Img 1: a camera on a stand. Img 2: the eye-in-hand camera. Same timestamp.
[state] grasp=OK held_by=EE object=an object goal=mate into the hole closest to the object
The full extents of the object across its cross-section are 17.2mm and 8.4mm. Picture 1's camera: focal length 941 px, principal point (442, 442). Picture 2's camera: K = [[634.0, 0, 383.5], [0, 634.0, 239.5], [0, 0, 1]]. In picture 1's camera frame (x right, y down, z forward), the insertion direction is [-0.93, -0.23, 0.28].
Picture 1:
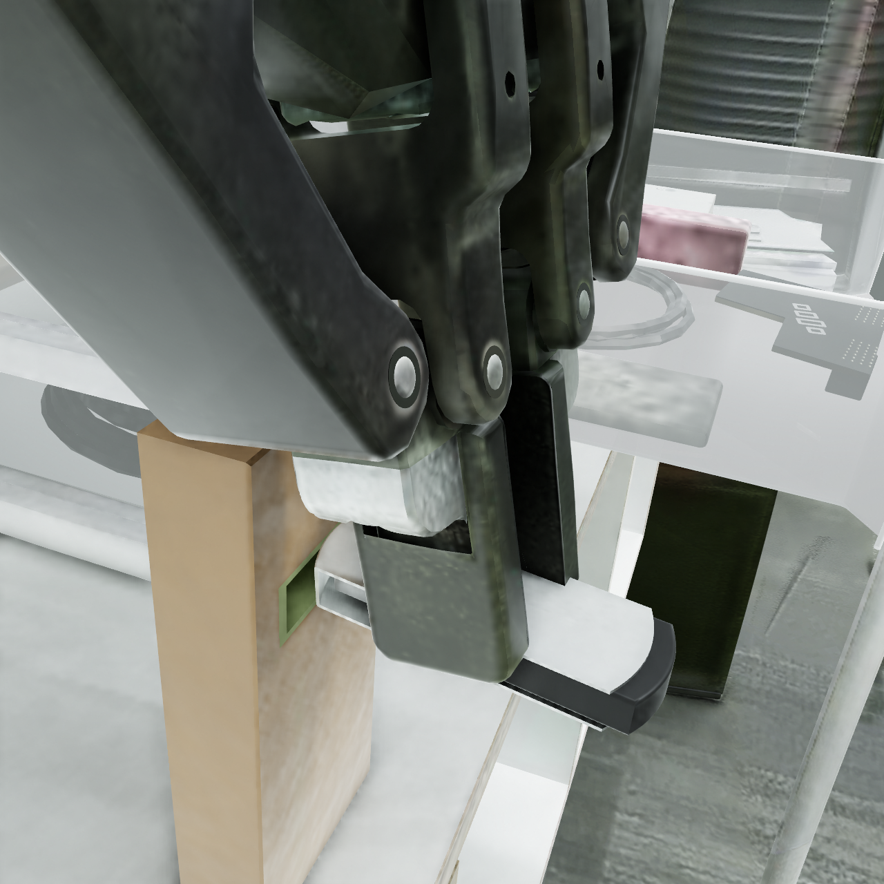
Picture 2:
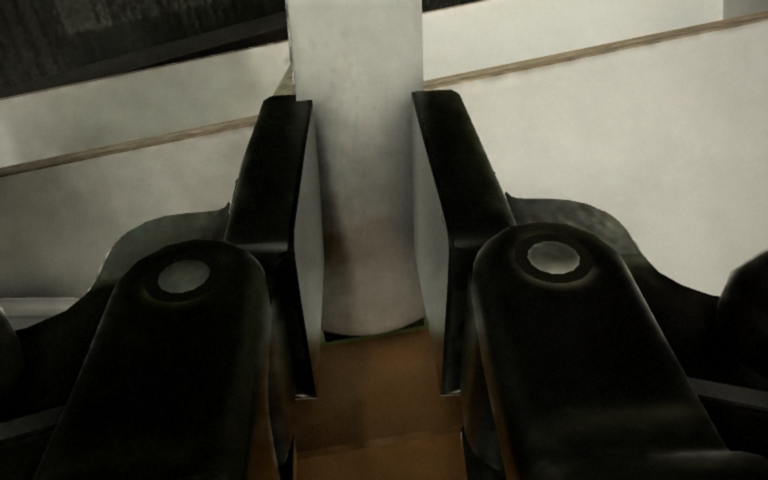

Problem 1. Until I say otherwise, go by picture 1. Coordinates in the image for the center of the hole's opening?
(314, 578)
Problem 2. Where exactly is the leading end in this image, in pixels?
(326, 545)
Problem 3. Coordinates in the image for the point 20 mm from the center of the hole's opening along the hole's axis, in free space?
(427, 613)
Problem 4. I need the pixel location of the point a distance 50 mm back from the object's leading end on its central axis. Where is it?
(625, 668)
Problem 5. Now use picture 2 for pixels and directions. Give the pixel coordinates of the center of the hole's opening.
(371, 320)
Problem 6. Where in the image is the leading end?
(371, 330)
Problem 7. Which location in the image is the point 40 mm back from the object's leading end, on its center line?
(357, 75)
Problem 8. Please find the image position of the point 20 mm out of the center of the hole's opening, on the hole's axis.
(350, 212)
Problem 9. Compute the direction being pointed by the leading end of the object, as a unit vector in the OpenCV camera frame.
[0.04, 0.93, 0.35]
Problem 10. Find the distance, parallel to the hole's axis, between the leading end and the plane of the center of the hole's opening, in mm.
2.1 mm
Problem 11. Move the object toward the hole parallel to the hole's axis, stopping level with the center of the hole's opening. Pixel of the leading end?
(373, 342)
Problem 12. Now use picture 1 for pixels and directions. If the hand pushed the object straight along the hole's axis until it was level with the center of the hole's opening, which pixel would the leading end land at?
(314, 542)
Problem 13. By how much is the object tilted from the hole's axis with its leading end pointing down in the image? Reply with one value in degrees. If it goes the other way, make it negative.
-5
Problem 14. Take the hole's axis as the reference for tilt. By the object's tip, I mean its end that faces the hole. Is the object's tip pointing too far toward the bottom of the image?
No
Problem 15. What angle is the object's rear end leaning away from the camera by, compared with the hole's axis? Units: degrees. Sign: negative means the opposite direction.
-4
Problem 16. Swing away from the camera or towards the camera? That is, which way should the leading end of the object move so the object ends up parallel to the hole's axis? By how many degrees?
towards, 4°
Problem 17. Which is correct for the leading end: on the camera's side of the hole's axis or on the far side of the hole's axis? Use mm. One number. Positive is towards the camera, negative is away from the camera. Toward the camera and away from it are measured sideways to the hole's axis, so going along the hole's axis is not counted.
4.6
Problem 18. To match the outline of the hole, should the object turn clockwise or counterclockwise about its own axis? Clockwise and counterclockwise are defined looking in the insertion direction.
clockwise
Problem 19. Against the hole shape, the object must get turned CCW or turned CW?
CW
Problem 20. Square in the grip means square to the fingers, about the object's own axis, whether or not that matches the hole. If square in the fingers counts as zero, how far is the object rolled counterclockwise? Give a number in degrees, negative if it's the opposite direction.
8
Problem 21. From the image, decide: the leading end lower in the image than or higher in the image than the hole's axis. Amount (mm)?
higher, 5.5 mm
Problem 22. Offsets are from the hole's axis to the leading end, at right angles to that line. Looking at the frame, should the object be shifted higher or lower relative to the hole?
Lower
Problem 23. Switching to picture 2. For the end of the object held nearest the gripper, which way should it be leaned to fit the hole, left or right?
left
